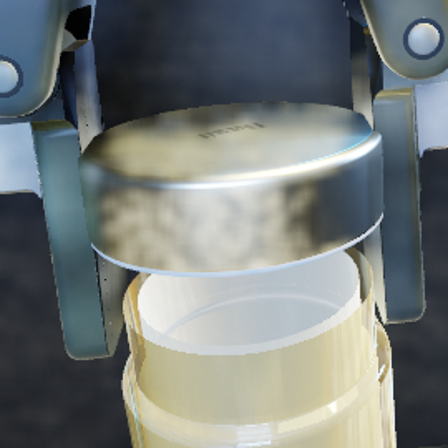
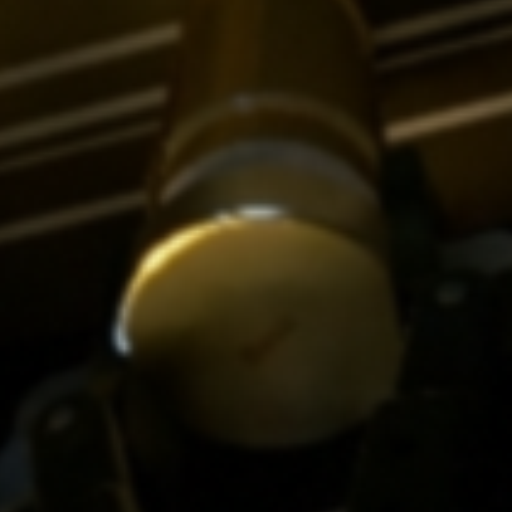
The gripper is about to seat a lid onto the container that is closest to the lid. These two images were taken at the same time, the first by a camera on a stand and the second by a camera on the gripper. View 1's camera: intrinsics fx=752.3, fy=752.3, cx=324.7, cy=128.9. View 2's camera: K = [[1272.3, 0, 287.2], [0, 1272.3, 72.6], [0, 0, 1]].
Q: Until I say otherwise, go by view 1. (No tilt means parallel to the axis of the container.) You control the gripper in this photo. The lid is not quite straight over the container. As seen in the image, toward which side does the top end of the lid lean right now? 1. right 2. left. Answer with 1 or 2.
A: 1

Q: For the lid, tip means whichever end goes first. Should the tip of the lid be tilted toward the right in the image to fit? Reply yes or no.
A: yes

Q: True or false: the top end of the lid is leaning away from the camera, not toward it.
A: True

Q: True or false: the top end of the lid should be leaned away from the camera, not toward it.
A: False
